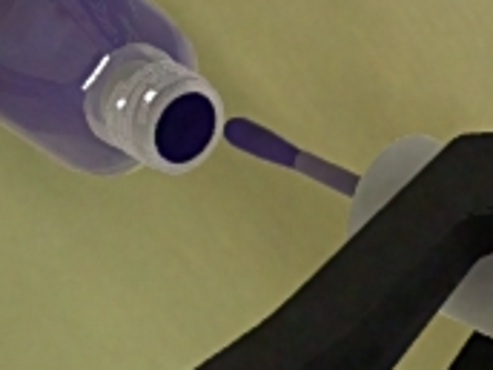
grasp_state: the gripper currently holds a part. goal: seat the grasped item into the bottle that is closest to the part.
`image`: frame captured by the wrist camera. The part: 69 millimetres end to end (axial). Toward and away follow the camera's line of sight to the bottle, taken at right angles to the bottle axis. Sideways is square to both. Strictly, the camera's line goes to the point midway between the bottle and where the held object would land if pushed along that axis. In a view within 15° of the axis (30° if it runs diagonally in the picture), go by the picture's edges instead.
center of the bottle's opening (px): (186, 128)
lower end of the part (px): (231, 128)
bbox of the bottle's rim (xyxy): [155, 93, 216, 162]
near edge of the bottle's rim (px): (161, 113)
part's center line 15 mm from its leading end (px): (317, 168)
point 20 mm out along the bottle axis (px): (285, 189)
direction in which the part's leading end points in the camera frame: [-0.66, -0.20, 0.72]
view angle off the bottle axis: 41°
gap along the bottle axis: 0 mm
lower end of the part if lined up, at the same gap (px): (187, 129)
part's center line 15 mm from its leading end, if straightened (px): (305, 172)
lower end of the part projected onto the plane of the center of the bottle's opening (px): (229, 127)

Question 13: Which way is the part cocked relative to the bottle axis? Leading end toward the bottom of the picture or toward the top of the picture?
down

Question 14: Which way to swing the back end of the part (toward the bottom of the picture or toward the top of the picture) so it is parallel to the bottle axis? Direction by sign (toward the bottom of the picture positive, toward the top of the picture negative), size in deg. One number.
4

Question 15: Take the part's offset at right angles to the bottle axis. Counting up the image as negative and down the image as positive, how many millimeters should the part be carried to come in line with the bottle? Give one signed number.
+3 mm

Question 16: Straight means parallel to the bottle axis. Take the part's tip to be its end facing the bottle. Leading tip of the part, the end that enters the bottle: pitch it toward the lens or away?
Away

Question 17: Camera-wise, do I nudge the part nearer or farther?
nearer
